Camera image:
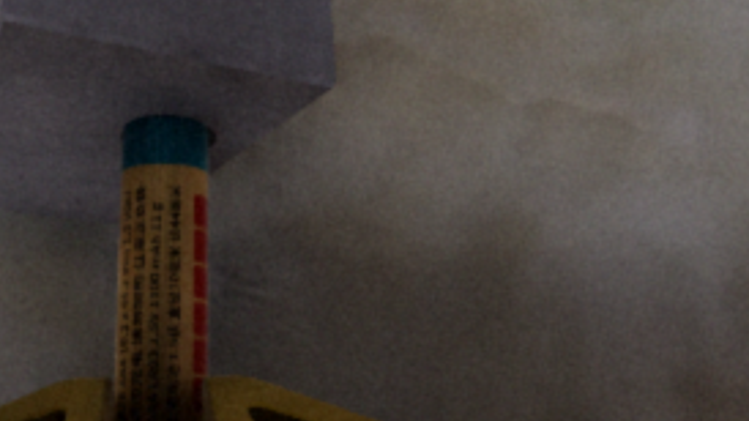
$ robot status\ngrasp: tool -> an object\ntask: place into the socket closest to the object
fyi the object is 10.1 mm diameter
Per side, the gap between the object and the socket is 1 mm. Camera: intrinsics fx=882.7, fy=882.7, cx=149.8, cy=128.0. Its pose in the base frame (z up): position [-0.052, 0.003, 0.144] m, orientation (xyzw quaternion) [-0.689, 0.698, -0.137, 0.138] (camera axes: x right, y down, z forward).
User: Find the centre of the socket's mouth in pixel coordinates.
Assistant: (168, 138)

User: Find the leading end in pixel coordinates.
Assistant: (165, 123)

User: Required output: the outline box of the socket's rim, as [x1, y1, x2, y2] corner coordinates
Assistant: [120, 119, 216, 155]

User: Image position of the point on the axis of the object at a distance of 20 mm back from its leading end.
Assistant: (162, 295)

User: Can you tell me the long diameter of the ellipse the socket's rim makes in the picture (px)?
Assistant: 96

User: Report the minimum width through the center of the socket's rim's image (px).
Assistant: 36

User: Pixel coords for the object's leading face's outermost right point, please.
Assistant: (208, 124)

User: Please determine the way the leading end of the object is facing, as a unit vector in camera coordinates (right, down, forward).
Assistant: [0.02, -0.95, 0.30]

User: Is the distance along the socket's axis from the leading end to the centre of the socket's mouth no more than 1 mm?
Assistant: yes

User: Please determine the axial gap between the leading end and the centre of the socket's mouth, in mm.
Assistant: 0.8

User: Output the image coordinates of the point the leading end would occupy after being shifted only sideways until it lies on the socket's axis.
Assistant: (168, 144)

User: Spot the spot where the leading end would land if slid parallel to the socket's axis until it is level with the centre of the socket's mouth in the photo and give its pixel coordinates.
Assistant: (165, 117)

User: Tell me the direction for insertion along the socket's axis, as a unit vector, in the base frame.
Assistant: [1.00, -0.03, 0.00]

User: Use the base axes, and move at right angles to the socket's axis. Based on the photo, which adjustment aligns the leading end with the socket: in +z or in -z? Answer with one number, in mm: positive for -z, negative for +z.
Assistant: 6.8

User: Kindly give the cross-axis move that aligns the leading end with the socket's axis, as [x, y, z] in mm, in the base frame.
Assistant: [0.0, -0.4, -6.8]

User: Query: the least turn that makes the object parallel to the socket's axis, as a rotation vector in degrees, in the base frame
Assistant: [0, 5, 0]

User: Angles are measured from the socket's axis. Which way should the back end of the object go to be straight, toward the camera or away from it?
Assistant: Toward the camera, by 5°.

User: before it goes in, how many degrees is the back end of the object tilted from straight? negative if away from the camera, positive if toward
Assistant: -5°

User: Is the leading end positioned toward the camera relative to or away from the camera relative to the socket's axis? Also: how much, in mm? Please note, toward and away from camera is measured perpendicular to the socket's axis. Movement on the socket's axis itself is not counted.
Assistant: 6.8 mm toward

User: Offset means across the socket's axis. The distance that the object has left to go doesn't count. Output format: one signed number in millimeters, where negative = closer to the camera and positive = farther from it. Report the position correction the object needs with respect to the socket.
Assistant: 6.8

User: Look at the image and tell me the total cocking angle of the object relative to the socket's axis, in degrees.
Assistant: 5
